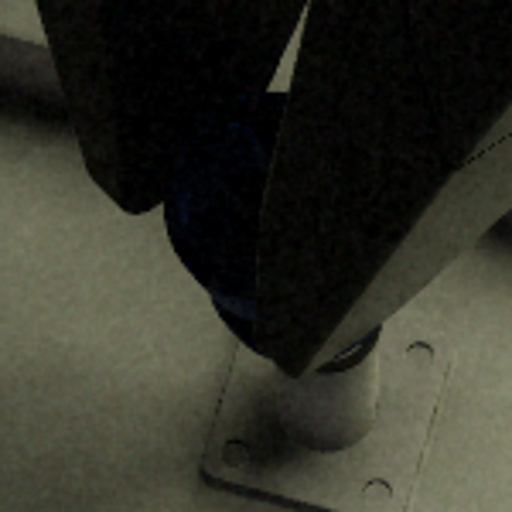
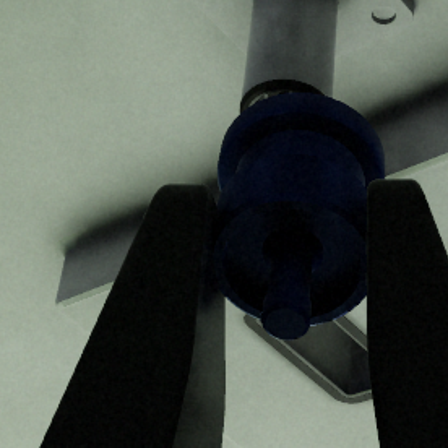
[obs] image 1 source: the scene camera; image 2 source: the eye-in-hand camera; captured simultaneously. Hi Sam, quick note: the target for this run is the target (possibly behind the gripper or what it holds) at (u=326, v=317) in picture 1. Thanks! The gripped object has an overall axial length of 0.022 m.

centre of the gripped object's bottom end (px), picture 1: [309, 266]
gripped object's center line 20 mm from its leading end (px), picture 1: [238, 163]
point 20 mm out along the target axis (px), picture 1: [324, 171]
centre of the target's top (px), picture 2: [285, 115]
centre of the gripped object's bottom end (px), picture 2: [302, 159]
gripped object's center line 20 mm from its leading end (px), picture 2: [287, 308]
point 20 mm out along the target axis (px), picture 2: [269, 299]
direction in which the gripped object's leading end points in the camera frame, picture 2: [0.12, -0.52, 0.85]
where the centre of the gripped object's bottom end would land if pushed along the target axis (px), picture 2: [305, 116]
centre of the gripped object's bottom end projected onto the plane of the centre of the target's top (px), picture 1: [310, 300]

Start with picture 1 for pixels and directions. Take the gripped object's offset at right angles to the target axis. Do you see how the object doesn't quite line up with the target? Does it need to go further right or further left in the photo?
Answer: It needs to go further right.

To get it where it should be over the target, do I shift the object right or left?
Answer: right

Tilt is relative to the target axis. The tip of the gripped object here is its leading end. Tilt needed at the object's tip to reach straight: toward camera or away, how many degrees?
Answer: Toward, 10°

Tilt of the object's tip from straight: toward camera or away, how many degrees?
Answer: Away, 10°

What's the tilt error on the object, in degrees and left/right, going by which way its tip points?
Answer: 12° right

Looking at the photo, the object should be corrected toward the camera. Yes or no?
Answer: Yes

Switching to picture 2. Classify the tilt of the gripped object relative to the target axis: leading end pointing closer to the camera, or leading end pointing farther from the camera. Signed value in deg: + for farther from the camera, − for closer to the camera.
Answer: 15

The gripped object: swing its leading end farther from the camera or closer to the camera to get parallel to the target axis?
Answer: closer
